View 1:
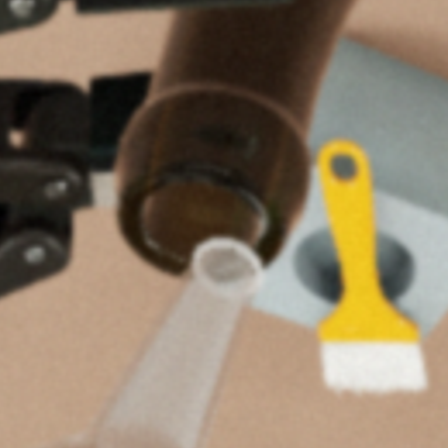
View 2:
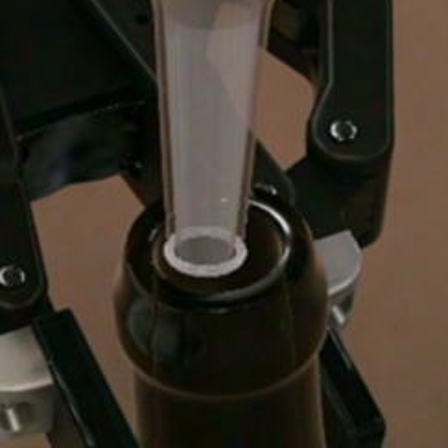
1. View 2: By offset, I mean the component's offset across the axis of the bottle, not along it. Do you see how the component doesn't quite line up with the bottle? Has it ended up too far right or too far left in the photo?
It's ended up too far left.
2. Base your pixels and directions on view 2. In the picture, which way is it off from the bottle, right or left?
left
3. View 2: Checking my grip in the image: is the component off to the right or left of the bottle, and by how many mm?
Left, 1.9 mm
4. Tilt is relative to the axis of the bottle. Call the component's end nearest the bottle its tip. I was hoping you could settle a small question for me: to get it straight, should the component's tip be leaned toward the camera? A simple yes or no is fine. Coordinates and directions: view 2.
No
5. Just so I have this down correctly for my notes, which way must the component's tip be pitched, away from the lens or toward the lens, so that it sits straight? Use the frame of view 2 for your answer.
Away
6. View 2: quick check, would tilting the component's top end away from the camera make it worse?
yes
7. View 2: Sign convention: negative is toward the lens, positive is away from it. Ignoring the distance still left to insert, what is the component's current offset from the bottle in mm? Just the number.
-6.5
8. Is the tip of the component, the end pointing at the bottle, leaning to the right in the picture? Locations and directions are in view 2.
No
